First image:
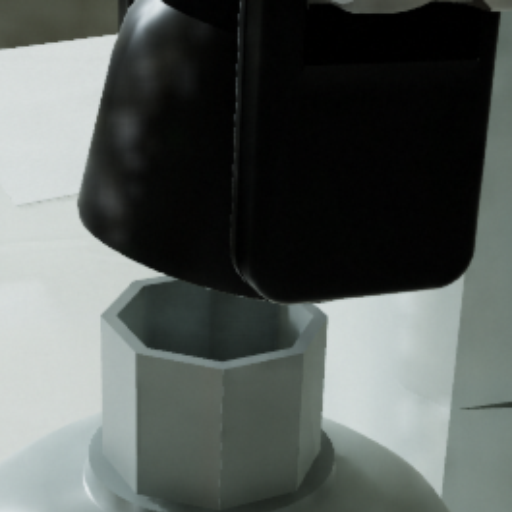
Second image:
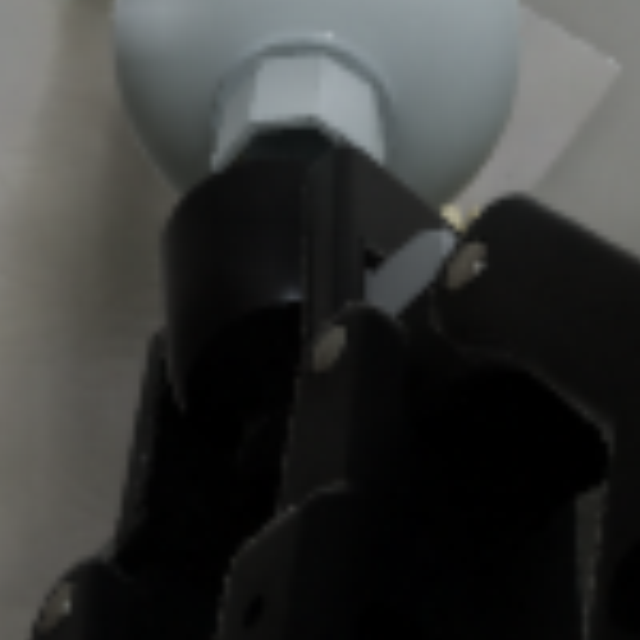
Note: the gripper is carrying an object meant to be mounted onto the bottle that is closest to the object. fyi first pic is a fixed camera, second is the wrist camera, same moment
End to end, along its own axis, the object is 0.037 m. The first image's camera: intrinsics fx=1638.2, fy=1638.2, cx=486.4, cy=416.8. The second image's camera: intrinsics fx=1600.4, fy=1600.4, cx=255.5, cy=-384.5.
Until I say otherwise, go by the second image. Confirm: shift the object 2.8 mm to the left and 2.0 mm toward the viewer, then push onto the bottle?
No. That move goes the wrong way. Swing the object's rear end 14° to the left and 7° toward the viewer, pivoting on its leading end. Shift the object 2.8 mm to the right and 2.0 mm toward the viewer. Then slide it straight on.

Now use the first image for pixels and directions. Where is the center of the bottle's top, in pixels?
(216, 315)

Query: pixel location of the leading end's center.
(217, 251)

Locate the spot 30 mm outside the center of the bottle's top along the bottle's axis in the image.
(222, 23)

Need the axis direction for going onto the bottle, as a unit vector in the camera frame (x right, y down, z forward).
[-0.10, 0.87, 0.49]

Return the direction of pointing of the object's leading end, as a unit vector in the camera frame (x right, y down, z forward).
[-0.31, 0.89, 0.33]

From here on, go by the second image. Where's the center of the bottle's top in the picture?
(295, 190)

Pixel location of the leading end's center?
(266, 241)

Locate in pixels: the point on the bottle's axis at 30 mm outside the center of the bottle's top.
(276, 345)

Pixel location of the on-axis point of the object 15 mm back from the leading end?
(283, 334)

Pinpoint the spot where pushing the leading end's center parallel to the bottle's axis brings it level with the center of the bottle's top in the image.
(272, 200)

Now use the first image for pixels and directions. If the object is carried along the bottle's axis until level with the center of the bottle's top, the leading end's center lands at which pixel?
(215, 331)
